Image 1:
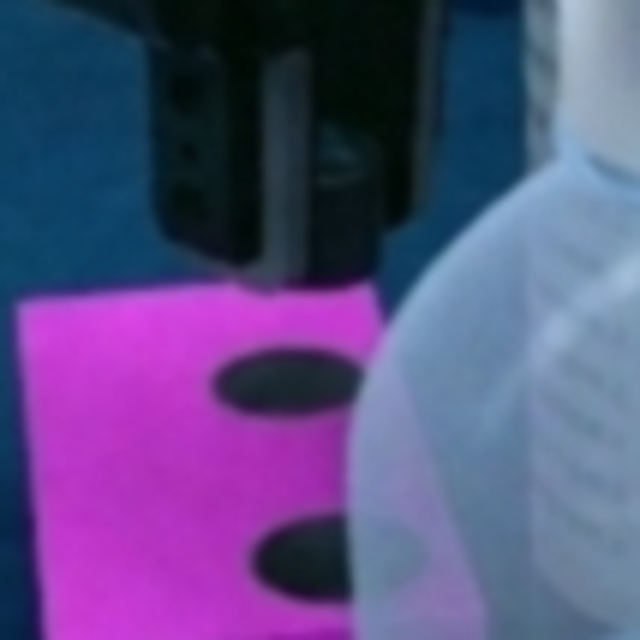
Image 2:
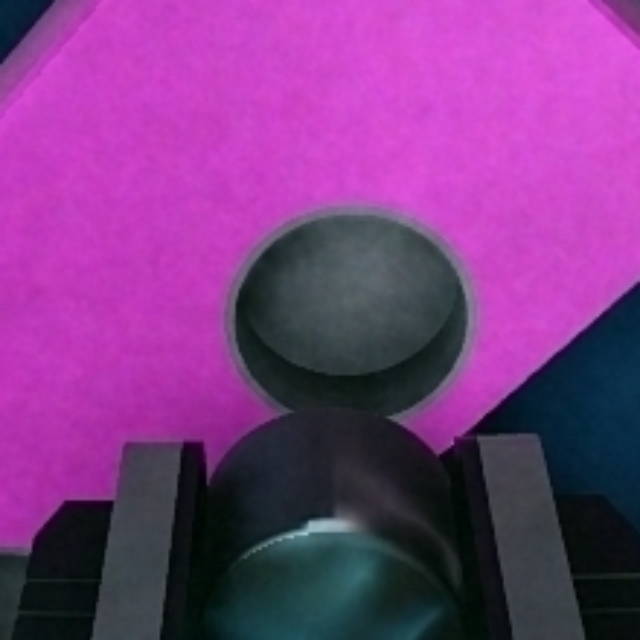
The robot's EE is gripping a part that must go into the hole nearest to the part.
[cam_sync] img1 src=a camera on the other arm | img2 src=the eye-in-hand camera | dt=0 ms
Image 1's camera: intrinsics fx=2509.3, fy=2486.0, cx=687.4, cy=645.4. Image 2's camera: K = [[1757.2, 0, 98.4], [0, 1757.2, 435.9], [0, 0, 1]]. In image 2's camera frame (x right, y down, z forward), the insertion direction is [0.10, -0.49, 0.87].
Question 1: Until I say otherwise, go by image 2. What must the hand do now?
Swing the part's back end 4.4° toward the camera, pivoting on its leading end. Move the part 2.7 mm right and 7.2 mm toward the camera. Then slide it straight in.
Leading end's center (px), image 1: (307, 258)
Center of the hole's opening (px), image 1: (289, 381)
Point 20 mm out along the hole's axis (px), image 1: (281, 264)
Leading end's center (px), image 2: (328, 510)
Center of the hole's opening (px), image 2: (350, 322)
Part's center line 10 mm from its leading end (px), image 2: (331, 579)
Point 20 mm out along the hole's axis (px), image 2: (355, 418)
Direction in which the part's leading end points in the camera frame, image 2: [0.09, -0.55, 0.83]
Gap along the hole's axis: 24.0 mm
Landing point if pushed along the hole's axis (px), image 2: (325, 387)
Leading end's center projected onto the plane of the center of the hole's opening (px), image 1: (316, 399)
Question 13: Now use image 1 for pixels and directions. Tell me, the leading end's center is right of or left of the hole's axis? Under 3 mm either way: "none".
Right
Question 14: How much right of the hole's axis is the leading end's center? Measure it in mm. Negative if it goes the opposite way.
+3.9
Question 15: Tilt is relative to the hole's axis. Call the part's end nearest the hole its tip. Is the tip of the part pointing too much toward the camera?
No
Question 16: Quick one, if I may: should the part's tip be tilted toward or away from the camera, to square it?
Toward
